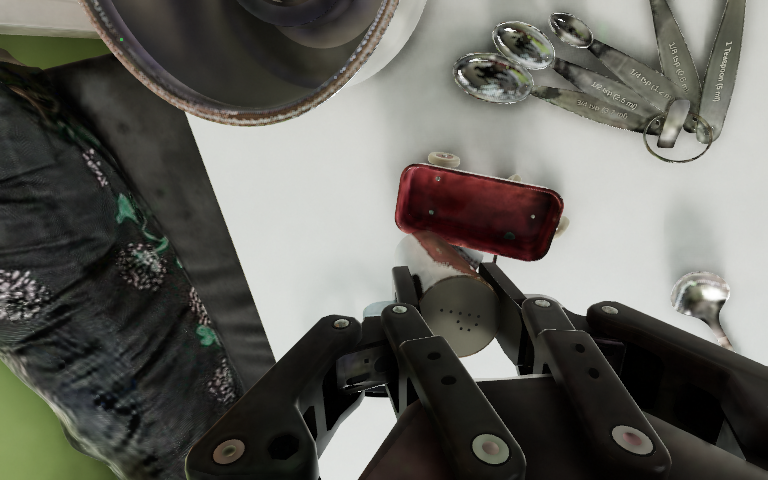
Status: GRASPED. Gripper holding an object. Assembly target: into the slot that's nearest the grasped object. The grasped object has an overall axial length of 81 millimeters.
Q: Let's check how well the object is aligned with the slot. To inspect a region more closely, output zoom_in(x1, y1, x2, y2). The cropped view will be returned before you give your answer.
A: zoom_in(260, 80, 600, 420)
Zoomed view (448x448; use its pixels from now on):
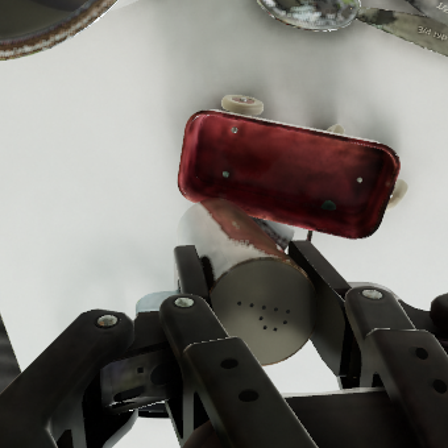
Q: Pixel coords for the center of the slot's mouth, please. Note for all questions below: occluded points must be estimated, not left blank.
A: (281, 176)
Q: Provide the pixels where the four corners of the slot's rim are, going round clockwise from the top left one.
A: (191, 111), (401, 153), (370, 240), (178, 196)
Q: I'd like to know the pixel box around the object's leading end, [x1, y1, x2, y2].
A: [176, 197, 251, 270]
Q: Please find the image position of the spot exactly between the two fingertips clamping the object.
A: (240, 268)
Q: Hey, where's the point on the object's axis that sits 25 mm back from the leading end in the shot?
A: (224, 252)
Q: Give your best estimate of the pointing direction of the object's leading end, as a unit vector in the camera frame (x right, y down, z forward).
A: [-0.07, -0.22, 0.97]
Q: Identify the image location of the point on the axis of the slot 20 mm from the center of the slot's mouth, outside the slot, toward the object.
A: (278, 192)
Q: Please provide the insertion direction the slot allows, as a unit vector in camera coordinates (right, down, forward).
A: [0.27, -0.41, 0.87]
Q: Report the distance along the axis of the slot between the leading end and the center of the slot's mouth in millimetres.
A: 37.5 mm
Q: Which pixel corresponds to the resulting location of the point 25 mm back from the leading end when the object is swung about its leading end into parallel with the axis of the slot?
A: (202, 263)
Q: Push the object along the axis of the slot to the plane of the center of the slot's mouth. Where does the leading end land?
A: (227, 200)
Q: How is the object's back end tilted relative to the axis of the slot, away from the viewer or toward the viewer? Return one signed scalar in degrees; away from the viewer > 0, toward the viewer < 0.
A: -16.3
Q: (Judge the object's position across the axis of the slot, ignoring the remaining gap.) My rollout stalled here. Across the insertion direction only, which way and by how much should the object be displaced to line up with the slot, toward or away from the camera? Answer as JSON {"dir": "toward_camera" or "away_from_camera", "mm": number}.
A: {"dir": "toward_camera", "mm": 20.0}
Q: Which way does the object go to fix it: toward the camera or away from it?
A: Toward the camera, 20.0 mm.
